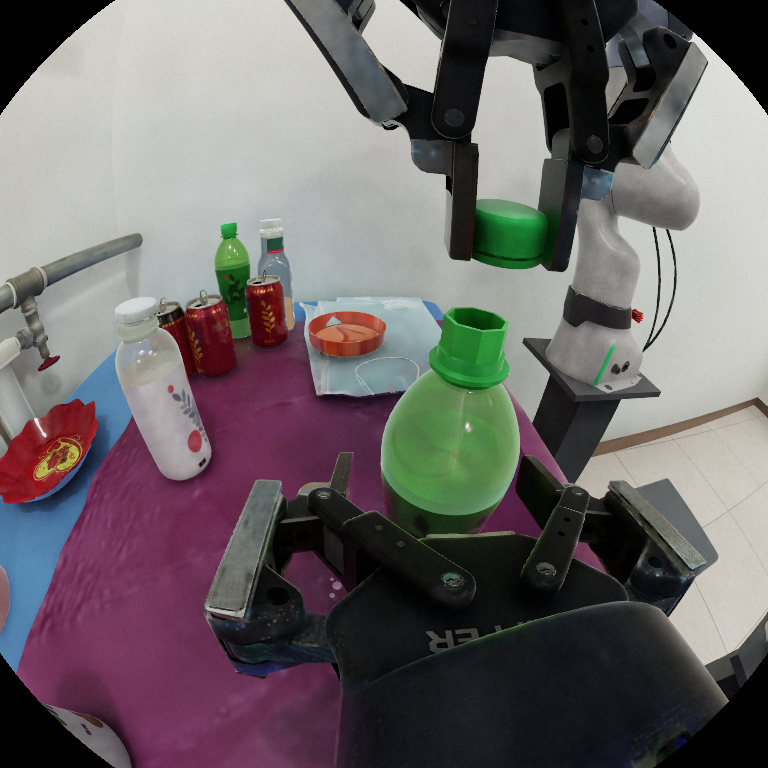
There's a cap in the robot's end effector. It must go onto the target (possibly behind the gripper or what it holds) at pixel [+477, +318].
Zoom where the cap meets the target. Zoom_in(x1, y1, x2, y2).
zoom_in(380, 180, 590, 390)
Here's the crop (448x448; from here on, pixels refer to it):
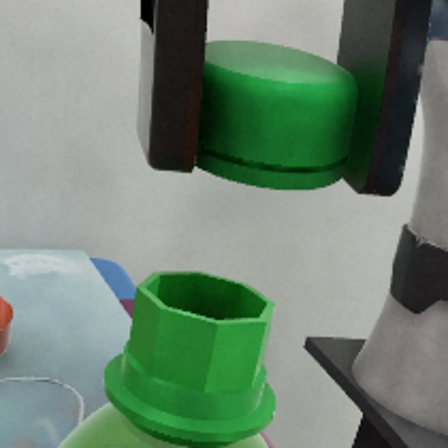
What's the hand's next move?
Tilt the cap's top 14 degrees to the far side, pivoting on its bottom. Shift the cap 0.005 m left and 0.008 m to the near side. Then slide it straight on.
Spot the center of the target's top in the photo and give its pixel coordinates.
(207, 294)
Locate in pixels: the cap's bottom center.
(259, 151)
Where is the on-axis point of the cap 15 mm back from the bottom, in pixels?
(269, 68)
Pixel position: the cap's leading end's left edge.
(173, 137)
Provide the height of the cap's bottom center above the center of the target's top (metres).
0.025 m
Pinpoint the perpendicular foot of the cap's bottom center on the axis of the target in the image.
(229, 152)
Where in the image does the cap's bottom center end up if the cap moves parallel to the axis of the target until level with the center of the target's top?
(237, 285)
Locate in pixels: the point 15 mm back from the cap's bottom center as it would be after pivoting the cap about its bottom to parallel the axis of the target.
(270, 65)
